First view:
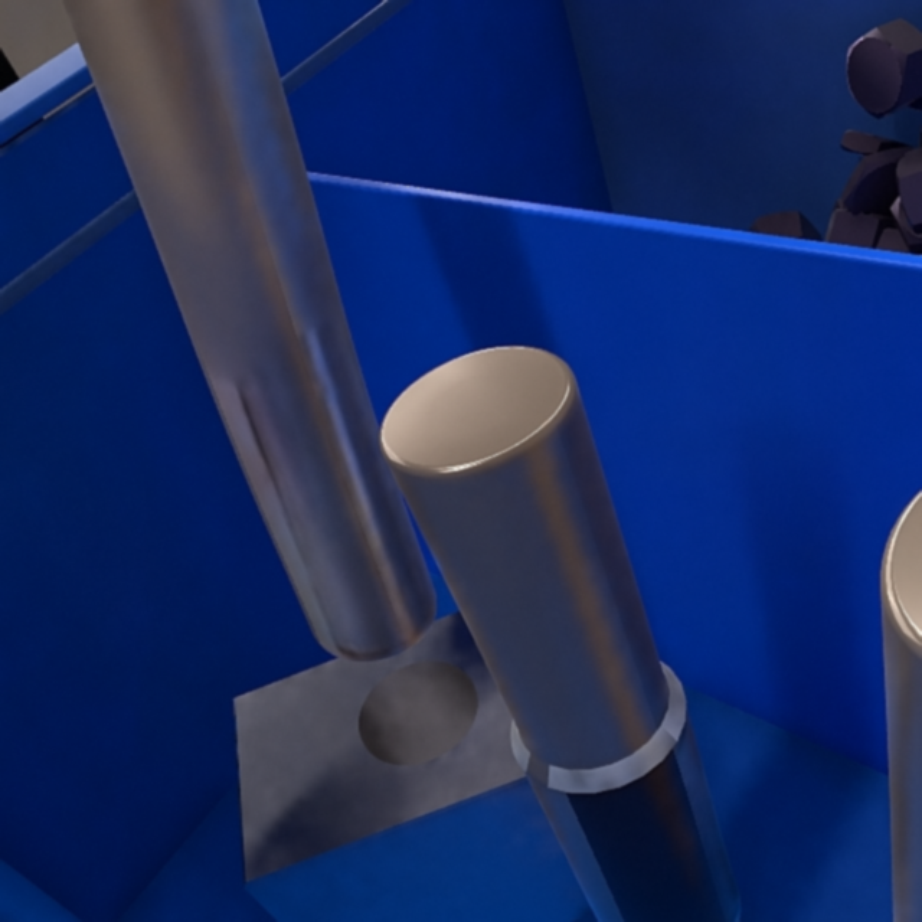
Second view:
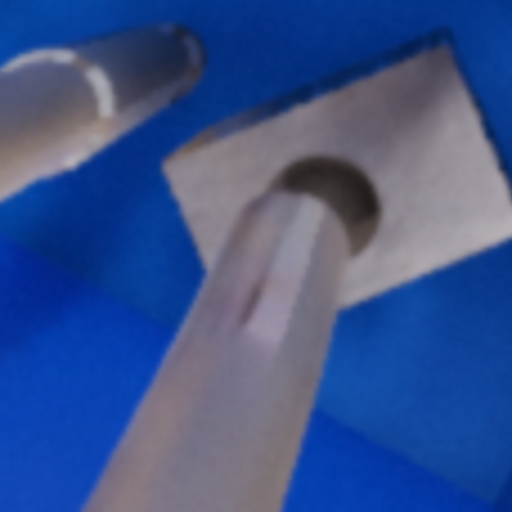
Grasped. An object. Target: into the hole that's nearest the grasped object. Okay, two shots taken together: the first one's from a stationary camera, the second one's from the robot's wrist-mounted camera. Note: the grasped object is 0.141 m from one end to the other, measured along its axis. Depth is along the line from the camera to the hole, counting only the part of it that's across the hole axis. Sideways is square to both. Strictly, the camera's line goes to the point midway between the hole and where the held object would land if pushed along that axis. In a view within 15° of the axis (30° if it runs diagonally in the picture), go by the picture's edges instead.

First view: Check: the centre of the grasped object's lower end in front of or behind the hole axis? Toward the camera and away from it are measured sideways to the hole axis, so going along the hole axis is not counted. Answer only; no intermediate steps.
in front
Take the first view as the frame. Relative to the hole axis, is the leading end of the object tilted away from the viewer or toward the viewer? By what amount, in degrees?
7.3 degrees toward
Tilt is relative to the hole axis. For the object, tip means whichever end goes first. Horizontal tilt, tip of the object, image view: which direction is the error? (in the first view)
Left
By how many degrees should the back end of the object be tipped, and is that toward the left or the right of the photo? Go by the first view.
8.9°, toward the left.
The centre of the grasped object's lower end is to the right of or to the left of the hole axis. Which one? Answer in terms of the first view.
right
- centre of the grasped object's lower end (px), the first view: (378,623)
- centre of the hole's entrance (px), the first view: (417,711)
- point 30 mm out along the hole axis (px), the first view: (349,597)
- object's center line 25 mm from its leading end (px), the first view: (330,484)
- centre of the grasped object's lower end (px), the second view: (290,240)
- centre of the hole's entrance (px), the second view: (321,211)
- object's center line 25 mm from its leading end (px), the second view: (259,317)
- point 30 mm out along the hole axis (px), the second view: (301,252)
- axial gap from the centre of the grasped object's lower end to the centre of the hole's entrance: 24.0 mm
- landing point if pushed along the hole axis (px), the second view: (307,209)
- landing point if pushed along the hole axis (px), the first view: (430,712)
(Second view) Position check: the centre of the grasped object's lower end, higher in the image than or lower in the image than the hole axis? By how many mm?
0.4 mm higher
